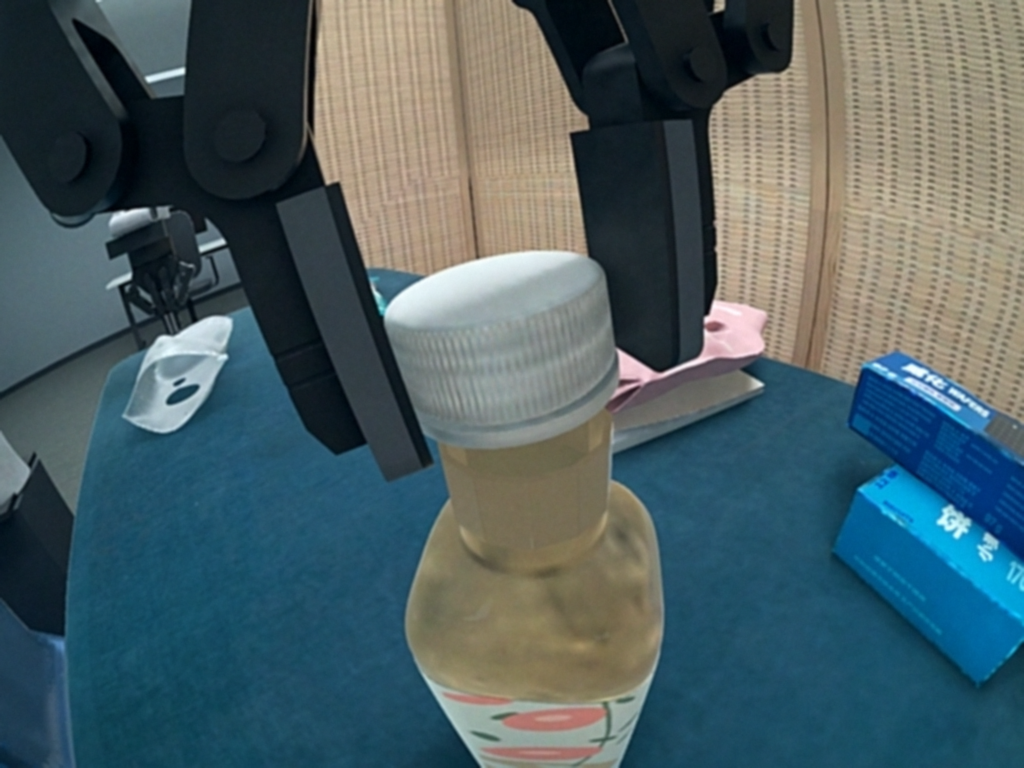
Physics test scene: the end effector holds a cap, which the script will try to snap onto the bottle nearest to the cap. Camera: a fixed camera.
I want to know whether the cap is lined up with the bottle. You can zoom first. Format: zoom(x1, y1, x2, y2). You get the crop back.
zoom(290, 180, 620, 510)
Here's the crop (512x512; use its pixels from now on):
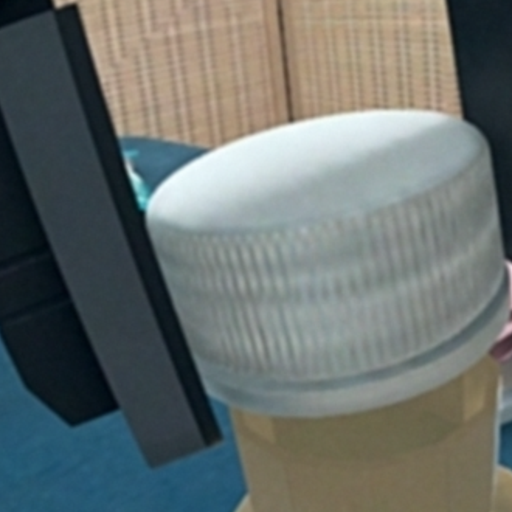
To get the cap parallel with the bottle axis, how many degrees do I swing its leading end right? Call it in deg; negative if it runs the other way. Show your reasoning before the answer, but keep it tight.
Leading end at x=346, y=312
10 mm back along its center line: x=328, y=233
If it were straight, that would be at x=337, y=230
The difference has a component of 9.1 px left
At about 9.29 px/mm, that's 9.1 / 9.29 = 1.0 mm
Its top leans asin(1.0 / 10) = 6° that way, so its leading end points right
=> -6
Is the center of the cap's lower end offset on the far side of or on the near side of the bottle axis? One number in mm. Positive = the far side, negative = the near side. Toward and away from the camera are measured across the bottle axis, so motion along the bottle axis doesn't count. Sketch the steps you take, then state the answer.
Leading end at x=346, y=312, bottle at x=362, y=380
Gap along the axis ≈ 7.5 mm
Pushed straight on, it lands at x=352, y=367
Its miss has a component of 13.6 px to the far side
Scale that way ≈ 4.61 px/mm
Offset = 13.6 / 4.61 = 3.0 mm
=> 3.0
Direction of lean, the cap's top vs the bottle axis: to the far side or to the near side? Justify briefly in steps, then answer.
If it were straight, the cap would be seen about 62° from end-on
It's seen about 60° from end-on
Its top leans 62 - 60 = 2° to the near side, so its leading end points to the far side
=> Near side
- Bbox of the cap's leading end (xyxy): [187, 239, 511, 417]
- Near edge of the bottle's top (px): x=372, y=471
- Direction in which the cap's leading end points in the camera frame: [0.19, 0.85, 0.50]
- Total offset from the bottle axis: 3.1 mm
